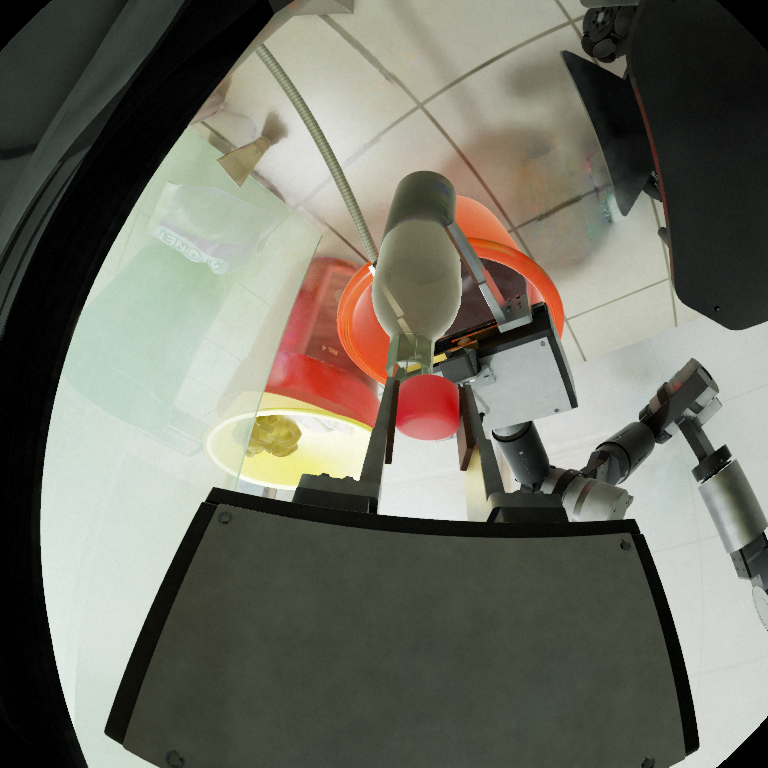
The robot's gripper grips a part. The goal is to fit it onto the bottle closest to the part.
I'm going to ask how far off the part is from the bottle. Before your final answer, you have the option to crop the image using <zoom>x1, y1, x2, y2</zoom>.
<zoom>380, 300, 550, 470</zoom>
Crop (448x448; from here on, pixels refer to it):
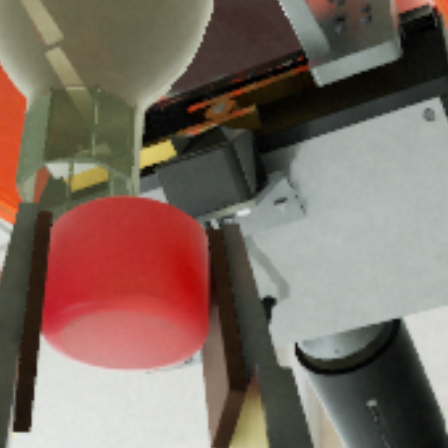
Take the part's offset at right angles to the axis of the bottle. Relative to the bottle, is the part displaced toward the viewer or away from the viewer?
Toward the viewer
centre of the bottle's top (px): (76, 195)
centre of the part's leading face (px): (128, 236)
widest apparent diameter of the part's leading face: 154 px
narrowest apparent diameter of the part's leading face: 85 px
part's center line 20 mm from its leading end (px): (123, 327)
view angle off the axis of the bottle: 54°
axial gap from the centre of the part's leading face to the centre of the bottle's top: 11 mm
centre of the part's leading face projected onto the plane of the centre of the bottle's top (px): (130, 191)
